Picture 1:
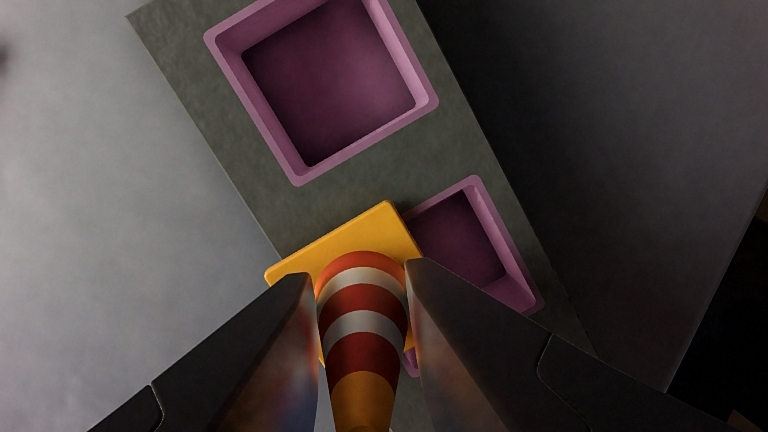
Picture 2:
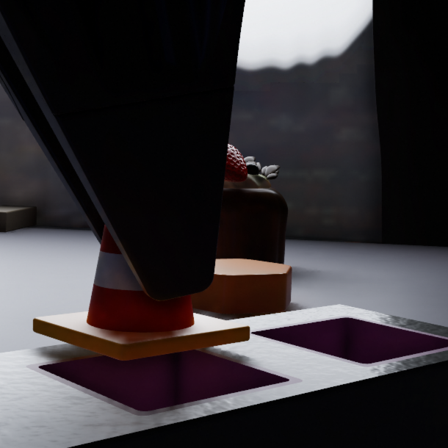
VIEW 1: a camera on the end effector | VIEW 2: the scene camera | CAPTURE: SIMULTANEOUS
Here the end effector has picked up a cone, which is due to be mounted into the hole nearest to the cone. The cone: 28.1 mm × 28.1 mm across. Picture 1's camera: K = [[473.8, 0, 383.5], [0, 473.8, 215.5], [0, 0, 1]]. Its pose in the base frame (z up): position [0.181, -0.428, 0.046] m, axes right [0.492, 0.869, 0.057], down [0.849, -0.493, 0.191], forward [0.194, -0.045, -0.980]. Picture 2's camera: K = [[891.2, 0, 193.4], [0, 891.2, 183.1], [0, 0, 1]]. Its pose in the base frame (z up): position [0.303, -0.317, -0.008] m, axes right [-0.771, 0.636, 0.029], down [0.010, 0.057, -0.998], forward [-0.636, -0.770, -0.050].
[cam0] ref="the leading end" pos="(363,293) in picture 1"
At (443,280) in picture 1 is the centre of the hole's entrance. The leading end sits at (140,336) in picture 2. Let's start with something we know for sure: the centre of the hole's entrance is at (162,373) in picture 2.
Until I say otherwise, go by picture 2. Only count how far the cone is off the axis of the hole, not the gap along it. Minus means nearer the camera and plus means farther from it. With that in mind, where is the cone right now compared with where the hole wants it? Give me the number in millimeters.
+16 mm

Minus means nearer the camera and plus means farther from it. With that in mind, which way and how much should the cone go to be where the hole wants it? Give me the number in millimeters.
-16 mm

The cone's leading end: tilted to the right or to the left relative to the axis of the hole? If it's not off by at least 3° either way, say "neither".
neither

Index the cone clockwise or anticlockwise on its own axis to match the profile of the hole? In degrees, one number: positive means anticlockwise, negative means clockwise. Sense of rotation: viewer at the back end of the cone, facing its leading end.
-0.8

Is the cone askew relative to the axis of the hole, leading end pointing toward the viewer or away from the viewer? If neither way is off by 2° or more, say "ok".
ok

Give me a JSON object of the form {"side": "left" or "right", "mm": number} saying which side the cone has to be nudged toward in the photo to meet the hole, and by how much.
{"side": "right", "mm": 4}

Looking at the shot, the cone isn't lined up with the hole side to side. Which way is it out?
Left
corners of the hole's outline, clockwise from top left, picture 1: (344,255), (473,182), (537,303), (415,370)
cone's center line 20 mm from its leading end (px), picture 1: (363,338)
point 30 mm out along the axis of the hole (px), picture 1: (481,348)
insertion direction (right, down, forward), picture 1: [-0.06, -0.19, 0.98]
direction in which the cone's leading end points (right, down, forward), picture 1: [-0.04, -0.19, 0.98]
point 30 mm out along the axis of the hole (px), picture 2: (167,185)
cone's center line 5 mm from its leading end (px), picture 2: (141,308)
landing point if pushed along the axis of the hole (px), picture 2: (140,349)
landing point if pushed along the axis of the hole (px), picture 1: (363,289)
